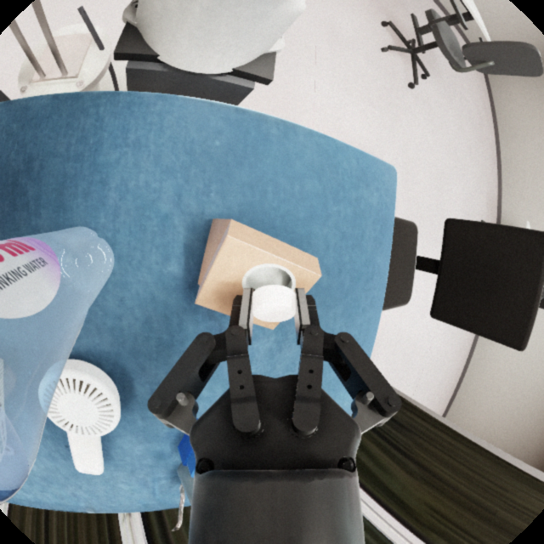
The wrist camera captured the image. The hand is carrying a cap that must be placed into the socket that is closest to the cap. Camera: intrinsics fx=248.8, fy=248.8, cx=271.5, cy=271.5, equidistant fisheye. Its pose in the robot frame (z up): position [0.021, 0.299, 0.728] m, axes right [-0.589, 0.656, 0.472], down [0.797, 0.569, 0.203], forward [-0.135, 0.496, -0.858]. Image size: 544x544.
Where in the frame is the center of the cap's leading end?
(274, 296)
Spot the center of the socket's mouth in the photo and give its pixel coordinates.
(268, 284)
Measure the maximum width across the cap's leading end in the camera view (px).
43 px
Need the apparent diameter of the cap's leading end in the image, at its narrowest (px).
21 px
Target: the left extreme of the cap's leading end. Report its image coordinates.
(252, 295)
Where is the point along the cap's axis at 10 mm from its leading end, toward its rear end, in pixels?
(273, 308)
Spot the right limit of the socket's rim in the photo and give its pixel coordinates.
(292, 284)
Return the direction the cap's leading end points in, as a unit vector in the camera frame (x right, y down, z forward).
[0.01, -0.82, 0.57]
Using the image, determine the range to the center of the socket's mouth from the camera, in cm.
19.8 cm
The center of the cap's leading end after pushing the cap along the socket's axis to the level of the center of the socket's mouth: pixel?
(273, 281)
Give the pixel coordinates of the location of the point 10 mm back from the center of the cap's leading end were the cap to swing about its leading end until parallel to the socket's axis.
(274, 306)
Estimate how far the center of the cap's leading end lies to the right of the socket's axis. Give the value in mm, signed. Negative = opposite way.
3.8
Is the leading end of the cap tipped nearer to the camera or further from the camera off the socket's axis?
nearer
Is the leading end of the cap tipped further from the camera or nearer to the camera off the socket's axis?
nearer
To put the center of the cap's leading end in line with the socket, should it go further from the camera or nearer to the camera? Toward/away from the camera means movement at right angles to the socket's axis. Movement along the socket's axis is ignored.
further
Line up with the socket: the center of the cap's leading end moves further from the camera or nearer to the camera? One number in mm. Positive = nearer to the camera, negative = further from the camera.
-3.3
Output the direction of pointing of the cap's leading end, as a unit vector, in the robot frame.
[-0.74, -0.18, -0.65]
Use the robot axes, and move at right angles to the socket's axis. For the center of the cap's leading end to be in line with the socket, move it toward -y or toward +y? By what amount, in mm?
+y, 0.1 mm
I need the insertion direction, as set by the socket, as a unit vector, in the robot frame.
[-0.62, 0.00, -0.79]
